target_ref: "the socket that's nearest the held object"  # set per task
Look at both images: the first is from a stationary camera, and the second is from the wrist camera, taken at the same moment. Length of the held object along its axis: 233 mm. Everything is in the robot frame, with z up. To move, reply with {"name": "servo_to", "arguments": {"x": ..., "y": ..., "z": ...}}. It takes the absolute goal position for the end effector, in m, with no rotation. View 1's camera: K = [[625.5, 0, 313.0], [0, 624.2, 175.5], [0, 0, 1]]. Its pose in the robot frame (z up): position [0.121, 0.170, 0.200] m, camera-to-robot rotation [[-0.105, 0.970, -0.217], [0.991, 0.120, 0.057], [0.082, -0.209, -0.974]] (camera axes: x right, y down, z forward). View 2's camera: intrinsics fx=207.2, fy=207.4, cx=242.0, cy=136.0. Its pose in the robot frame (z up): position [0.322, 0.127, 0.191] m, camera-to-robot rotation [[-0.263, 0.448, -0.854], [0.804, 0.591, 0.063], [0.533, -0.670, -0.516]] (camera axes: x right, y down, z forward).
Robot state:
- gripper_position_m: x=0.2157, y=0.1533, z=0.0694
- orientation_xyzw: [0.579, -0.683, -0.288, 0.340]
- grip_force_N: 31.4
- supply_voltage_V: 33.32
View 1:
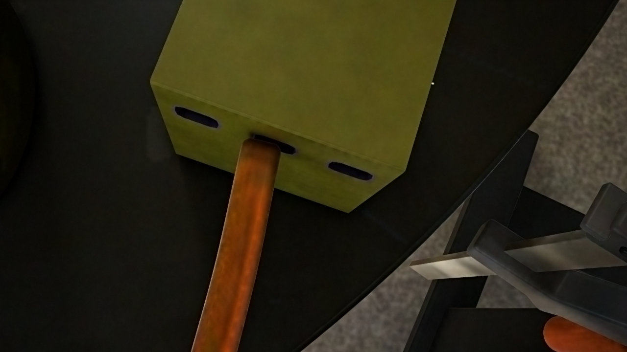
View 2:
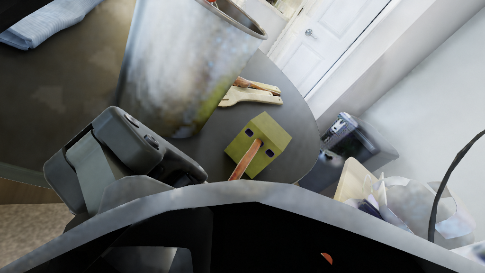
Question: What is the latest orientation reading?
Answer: [0.579, -0.683, -0.288, 0.340]
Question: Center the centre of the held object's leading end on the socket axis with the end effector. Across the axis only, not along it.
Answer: {"name": "servo_to", "arguments": {"x": 0.2162, "y": 0.1558, "z": 0.0676}}
